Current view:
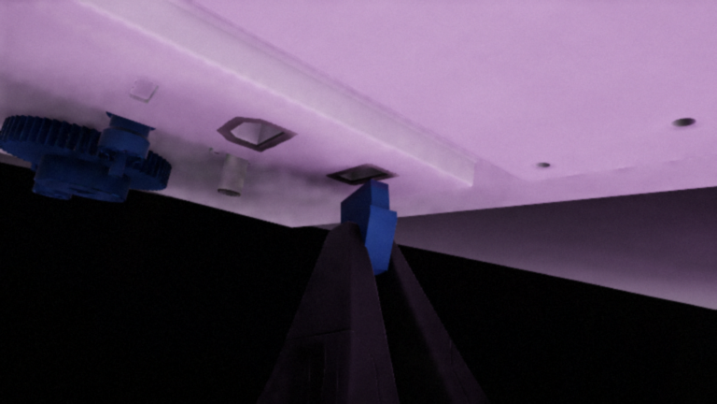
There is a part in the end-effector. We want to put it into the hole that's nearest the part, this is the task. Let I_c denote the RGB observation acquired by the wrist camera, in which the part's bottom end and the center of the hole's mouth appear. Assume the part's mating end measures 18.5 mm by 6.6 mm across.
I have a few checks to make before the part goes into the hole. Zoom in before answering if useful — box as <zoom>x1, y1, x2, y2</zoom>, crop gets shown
<zoom>290, 150, 410, 270</zoom>
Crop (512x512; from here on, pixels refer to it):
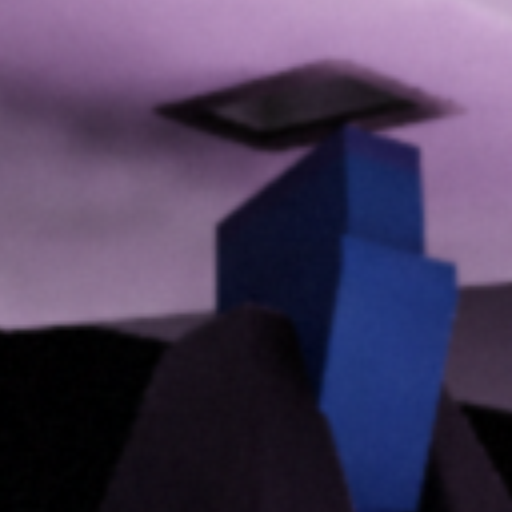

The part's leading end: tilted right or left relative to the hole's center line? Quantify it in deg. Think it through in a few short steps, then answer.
Leading end at [313, 186]
10 mm back along its center line: [317, 308]
If it were straight, that would be at [294, 315]
The difference has a component of 21.1 px right
At about 13.69 px/mm, that's 21.1 / 13.69 = 1.5 mm
Its back end leans asin(1.5 / 10) = 9° that way, so its leading end points left
Answer: Left, 9 degrees

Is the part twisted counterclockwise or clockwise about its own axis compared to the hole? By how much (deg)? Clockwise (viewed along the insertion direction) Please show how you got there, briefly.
Across its leading end, its midline runs from [276, 176] to [350, 196]
Matched to the hole, that would run from [279, 174] to [346, 198]
So it's rolled about 8° counterclockwise
Answer: Counterclockwise, 8 degrees

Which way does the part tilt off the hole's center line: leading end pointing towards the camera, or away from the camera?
Away

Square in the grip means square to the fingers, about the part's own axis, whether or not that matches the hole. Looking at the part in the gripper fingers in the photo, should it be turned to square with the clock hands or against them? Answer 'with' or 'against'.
with

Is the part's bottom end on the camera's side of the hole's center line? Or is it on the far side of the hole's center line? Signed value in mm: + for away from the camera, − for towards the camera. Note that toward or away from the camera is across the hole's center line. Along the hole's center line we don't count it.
0.8

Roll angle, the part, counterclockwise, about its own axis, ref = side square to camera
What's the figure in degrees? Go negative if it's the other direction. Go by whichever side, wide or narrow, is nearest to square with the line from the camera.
-33

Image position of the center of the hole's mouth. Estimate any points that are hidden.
[300, 110]

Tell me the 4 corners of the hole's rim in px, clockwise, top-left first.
[186, 114], [346, 74], [424, 106], [261, 142]

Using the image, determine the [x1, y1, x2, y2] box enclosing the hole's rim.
[186, 74, 424, 142]

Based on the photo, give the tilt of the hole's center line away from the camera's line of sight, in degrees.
73 degrees

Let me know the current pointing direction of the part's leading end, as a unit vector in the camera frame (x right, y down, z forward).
[-0.02, -0.90, 0.44]

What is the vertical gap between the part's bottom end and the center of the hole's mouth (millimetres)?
5.5 mm

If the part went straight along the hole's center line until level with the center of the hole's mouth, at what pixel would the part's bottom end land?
[324, 117]

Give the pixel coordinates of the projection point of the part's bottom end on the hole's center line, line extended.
[289, 180]
